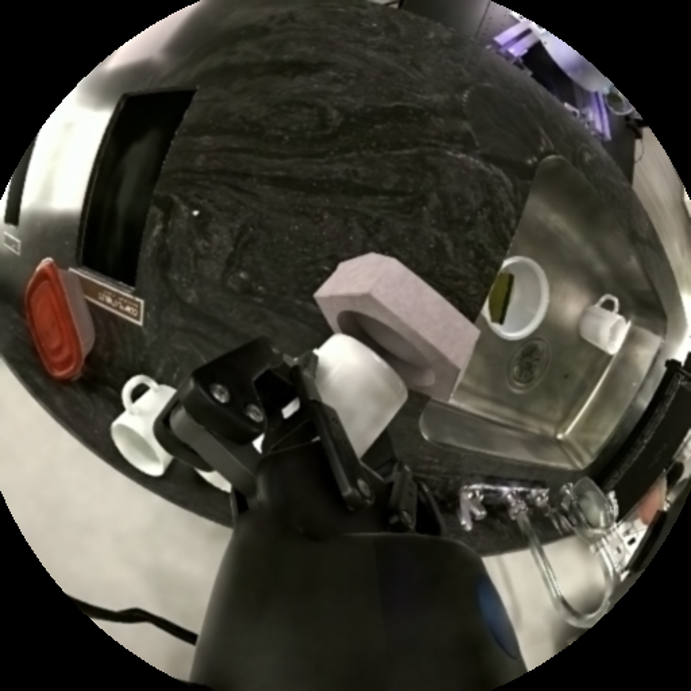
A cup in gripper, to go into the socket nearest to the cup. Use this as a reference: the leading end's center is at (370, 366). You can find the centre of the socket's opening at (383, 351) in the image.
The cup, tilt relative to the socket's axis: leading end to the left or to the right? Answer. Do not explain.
Right
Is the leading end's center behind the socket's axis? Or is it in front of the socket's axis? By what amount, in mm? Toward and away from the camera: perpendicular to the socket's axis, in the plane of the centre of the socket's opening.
Unclear from this view: probably between 19.0 mm behind and 30.0 mm behind. I'd look again from closer, or from another side.
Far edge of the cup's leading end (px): (363, 375)
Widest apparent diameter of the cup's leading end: 95 px
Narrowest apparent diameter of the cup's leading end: 26 px
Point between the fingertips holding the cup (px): (340, 396)
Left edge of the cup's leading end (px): (334, 336)
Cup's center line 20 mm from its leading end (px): (351, 388)
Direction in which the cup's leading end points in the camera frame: [0.66, -0.71, 0.26]
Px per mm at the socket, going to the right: 1.7
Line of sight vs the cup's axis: 75 degrees
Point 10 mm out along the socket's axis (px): (374, 364)
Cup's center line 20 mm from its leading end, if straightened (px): (352, 390)
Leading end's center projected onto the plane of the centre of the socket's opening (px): (374, 360)
